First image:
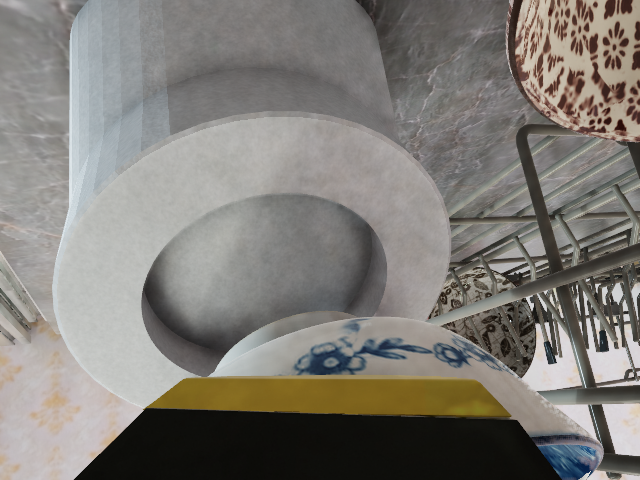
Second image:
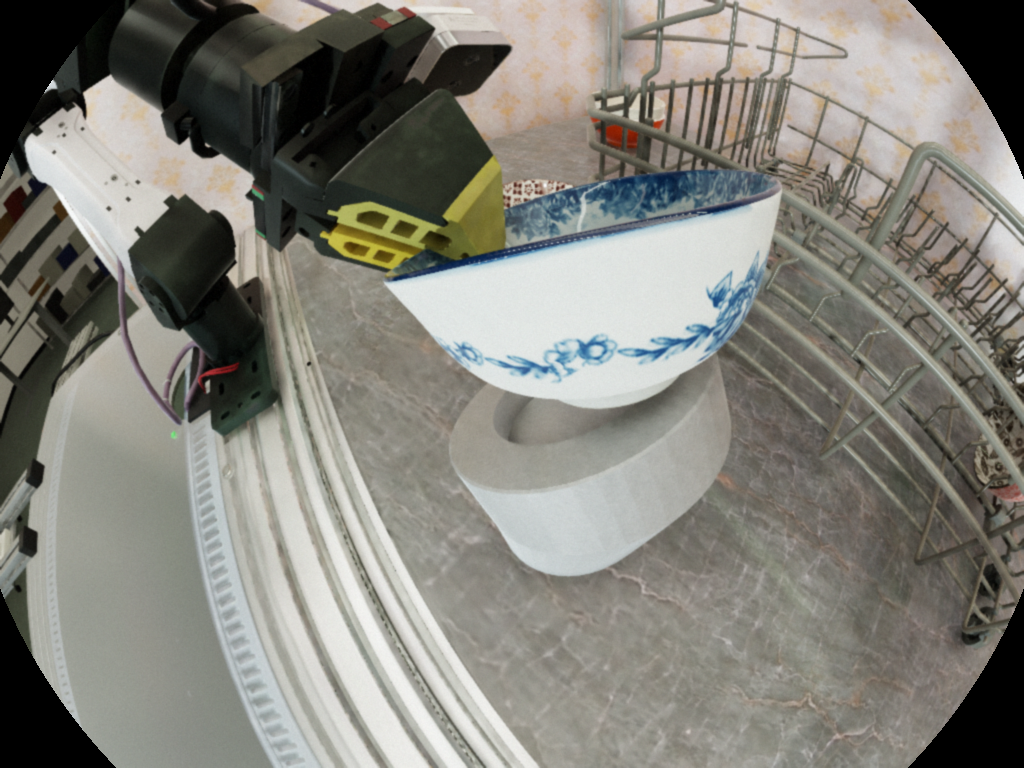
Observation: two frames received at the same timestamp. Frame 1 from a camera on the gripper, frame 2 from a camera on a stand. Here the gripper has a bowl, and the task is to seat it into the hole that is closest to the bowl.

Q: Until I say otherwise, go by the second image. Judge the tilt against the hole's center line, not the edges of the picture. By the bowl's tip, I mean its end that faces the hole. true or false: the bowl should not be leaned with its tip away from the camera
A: true

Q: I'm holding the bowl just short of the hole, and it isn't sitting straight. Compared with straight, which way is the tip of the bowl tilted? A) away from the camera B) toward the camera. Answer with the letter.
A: A

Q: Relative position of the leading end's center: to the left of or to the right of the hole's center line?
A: Right

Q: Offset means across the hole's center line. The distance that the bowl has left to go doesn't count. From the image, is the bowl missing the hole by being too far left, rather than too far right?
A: No

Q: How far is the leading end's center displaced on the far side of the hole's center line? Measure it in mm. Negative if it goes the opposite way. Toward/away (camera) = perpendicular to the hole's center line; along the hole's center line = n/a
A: -13

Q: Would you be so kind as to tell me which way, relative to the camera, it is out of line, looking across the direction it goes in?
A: Toward the camera

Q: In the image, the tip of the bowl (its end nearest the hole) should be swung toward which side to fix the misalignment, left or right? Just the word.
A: right

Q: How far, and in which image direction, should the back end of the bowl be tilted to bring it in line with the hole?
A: 8° to the left
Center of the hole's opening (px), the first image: (271, 300)
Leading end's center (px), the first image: (294, 362)
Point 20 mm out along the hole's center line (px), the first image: (286, 353)
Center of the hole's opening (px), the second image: (573, 382)
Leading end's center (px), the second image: (614, 365)
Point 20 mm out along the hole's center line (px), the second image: (551, 338)
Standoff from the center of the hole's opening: 6 mm
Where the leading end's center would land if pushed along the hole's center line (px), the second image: (620, 380)
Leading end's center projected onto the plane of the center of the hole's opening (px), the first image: (290, 346)
